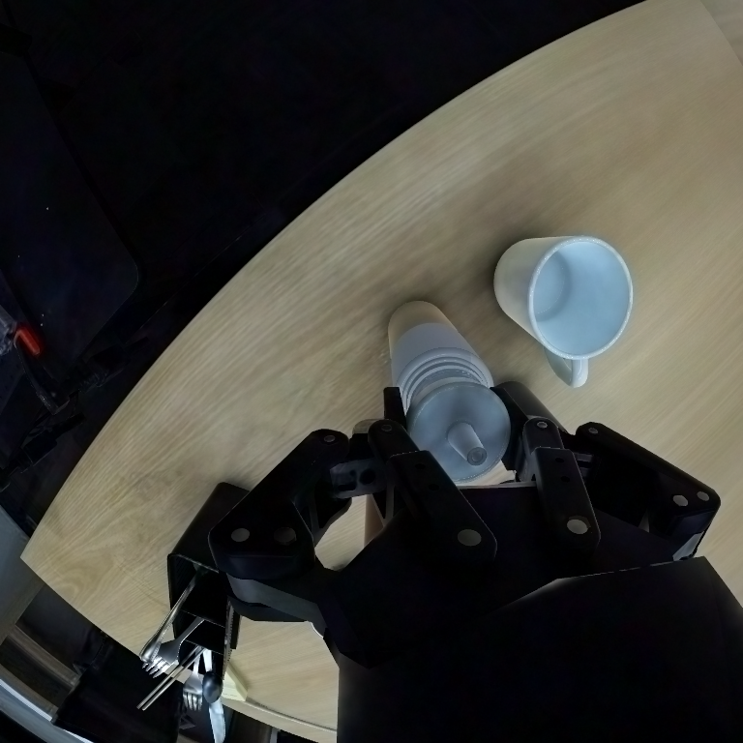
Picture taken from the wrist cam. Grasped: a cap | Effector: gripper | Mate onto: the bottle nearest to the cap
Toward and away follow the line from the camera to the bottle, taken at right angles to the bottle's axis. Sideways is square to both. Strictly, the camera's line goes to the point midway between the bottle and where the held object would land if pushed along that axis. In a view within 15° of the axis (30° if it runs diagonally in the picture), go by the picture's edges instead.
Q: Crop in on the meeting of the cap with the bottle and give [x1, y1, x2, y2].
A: [360, 360, 550, 550]
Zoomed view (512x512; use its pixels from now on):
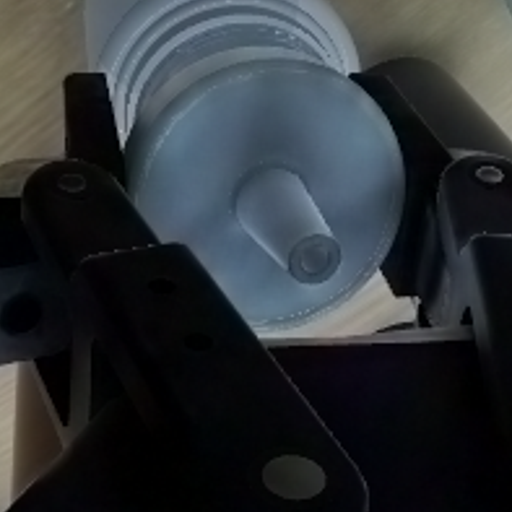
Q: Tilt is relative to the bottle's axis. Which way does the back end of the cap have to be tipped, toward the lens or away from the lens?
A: Away from the lens
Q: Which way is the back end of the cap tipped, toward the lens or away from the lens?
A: Toward the lens
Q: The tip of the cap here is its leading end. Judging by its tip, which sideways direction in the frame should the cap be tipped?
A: Right
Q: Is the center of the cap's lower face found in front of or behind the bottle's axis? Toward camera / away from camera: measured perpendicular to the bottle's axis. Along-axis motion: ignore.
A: In front
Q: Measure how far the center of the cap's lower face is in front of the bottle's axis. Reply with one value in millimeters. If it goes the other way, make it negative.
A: +2.5
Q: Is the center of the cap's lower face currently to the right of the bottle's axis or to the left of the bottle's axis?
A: Left
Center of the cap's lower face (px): (254, 181)
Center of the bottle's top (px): (243, 134)
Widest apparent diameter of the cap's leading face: 274 px
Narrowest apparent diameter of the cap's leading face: 254 px
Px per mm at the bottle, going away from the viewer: 5.4
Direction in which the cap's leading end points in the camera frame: [0.00, -0.12, 0.99]
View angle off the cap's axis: 20°
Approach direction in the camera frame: [0.02, -0.34, 0.94]
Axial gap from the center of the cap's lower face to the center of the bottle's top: 19.9 mm
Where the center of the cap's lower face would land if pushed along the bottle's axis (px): (232, 124)
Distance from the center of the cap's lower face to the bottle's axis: 2.7 mm
